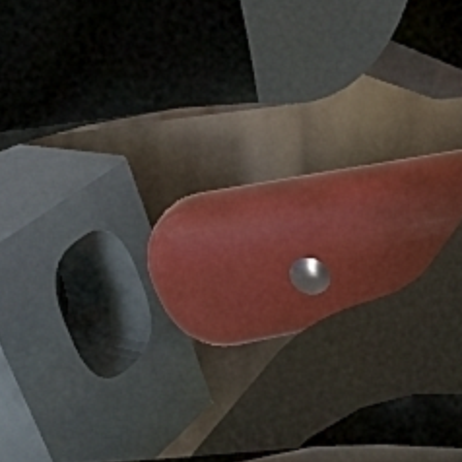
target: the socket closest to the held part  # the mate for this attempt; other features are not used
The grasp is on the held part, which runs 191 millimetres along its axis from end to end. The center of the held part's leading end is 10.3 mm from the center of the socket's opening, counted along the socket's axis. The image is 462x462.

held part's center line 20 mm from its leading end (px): x=332, y=249
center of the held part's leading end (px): x=161, y=279
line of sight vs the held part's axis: 61°
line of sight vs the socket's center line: 43°

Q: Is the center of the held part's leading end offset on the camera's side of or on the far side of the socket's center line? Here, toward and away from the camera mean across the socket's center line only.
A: camera's side

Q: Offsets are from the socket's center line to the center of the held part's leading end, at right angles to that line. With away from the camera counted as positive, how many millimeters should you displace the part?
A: 2.6 mm

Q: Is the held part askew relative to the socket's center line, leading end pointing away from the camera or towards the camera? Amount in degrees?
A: 14° towards

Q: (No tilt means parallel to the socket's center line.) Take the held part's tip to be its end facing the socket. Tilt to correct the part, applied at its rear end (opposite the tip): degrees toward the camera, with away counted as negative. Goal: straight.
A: 14°
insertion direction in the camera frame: [-0.86, -0.08, 0.51]
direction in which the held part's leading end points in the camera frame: [-0.96, 0.18, 0.22]
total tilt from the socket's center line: 23°
